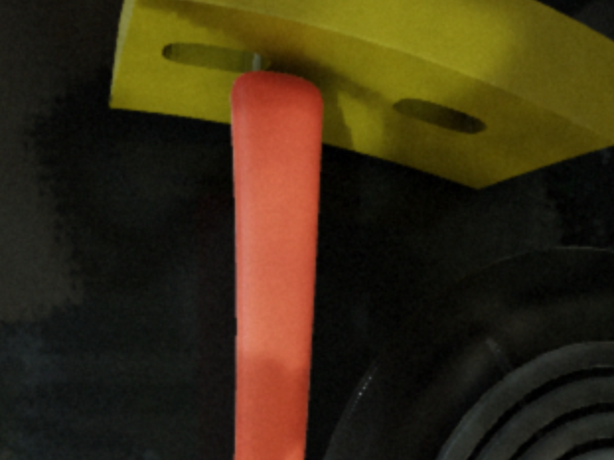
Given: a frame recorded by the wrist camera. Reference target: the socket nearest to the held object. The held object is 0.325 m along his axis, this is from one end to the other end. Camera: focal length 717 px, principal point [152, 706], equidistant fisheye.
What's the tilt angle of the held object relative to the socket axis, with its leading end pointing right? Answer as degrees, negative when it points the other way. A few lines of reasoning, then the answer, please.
Leading end at [276, 76]
50 mm back along its center line: [275, 279]
If it were straight, that would be at [258, 277]
The difference has a component of 16.8 px right
At about 4.76 px/mm, that's 16.8 / 4.76 = 3.5 mm
Its tail end leans asin(3.5 / 50) = 4° that way, so its leading end points left
Final answer: -4
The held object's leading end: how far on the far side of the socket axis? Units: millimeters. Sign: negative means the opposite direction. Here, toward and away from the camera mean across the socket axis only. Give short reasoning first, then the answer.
Leading end at [276, 76], socket at [215, 58]
Gap along the axis ≈ 3.8 mm
Pushed straight in, it lands at [277, 62]
Its miss has a component of 1.6 px towards the camera
Scale that way ≈ 1.89 px/mm
Offset = 1.6 / 1.89 = 0.8 mm
Final answer: -0.8
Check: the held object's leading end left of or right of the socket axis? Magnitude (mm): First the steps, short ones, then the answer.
Leading end at [276, 76], socket at [215, 58]
Gap along the axis ≈ 3.8 mm
Pushed straight in, it lands at [277, 62]
Its miss has a component of 62.2 px right
Scale that way ≈ 4.63 px/mm
Offset = 62.2 / 4.63 = 13.4 mm
Final answer: Right, 13.4 mm
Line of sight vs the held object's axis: 63°
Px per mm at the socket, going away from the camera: 1.9
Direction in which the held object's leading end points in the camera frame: [0.02, -0.91, -0.40]
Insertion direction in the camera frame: [0.09, -0.91, -0.41]
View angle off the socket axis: 62°
